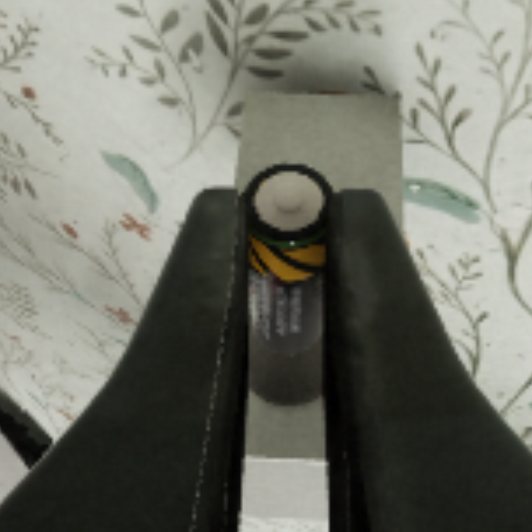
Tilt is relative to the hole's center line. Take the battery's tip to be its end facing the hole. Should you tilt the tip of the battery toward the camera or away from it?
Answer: toward

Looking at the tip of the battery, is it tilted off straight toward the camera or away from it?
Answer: Away
